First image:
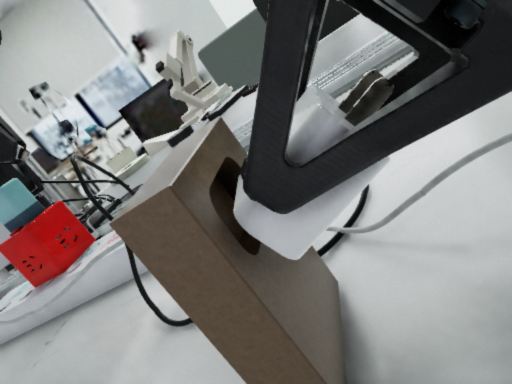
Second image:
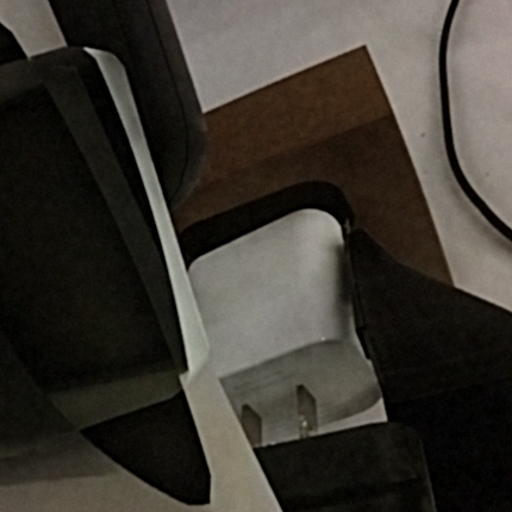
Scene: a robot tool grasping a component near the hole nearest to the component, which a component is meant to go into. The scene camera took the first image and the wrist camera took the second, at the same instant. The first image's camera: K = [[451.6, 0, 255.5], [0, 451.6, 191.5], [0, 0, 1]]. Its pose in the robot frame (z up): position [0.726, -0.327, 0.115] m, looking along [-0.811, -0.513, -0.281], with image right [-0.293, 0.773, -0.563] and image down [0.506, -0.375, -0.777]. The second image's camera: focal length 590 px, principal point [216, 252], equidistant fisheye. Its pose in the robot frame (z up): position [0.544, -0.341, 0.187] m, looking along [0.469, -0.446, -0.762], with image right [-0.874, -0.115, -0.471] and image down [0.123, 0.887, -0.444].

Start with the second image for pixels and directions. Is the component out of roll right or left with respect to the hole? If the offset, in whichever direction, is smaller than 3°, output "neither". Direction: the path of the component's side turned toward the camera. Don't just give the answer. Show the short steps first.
Across its leading end, its midline runs from [202, 300] to [346, 236]
Matched to the hole, that would run from [200, 297] to [348, 240]
So it's rolled about 4° left
So: left
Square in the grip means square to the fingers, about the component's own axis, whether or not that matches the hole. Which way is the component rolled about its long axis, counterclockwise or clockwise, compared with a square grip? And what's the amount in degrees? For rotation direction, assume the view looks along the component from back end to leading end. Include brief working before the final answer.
Across its leading end, its midline runs from [202, 300] to [346, 236]
Square in the fingers, that would run from [195, 291] to [351, 247]
So it's rolled about 11° counterclockwise
So: 11° counterclockwise
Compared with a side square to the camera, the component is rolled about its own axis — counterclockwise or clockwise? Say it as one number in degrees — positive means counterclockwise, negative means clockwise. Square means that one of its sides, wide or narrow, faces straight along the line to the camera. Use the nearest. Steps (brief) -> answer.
Across its leading end, its midline runs from [202, 300] to [346, 236]
Square to the camera, that would run from [189, 274] to [354, 265]
So it's rolled about 27° counterclockwise
So: 27
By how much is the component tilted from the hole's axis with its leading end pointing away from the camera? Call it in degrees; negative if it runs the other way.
19
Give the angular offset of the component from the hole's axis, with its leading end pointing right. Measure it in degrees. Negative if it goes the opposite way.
4
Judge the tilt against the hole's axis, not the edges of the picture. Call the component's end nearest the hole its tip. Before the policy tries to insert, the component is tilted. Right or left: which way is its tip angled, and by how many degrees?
Right, 4 degrees
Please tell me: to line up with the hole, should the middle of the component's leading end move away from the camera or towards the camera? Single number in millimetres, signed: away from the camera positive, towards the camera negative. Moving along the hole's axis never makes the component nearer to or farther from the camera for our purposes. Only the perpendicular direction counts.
-8.1
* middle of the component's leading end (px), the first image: [267, 213]
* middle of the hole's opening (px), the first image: [241, 202]
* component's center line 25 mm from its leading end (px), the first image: [313, 159]
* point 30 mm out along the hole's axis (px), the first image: [314, 159]
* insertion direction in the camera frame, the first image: [-0.82, 0.48, 0.32]
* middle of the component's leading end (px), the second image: [272, 270]
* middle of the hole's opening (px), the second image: [267, 231]
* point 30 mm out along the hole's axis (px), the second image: [284, 341]
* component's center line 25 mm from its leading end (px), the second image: [275, 342]
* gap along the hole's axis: 6.5 mm
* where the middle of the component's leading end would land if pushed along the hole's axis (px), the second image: [268, 249]
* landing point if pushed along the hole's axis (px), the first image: [252, 222]
